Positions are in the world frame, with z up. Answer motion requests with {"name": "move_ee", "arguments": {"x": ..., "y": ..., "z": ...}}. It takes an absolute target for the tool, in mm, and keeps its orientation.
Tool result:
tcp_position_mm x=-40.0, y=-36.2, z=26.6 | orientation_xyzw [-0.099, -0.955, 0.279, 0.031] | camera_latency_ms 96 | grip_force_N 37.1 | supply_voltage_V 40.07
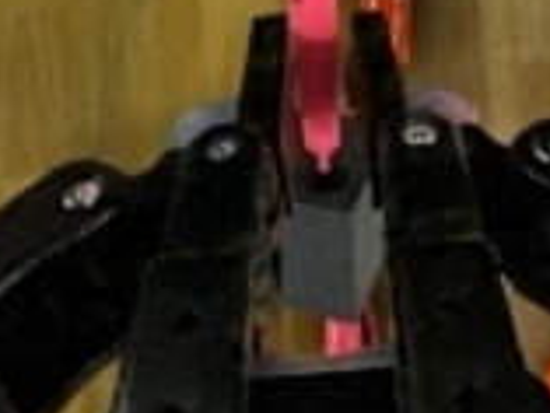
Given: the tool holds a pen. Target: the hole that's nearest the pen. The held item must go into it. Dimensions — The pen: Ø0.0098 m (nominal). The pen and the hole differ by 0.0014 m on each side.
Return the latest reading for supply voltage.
40.07 V
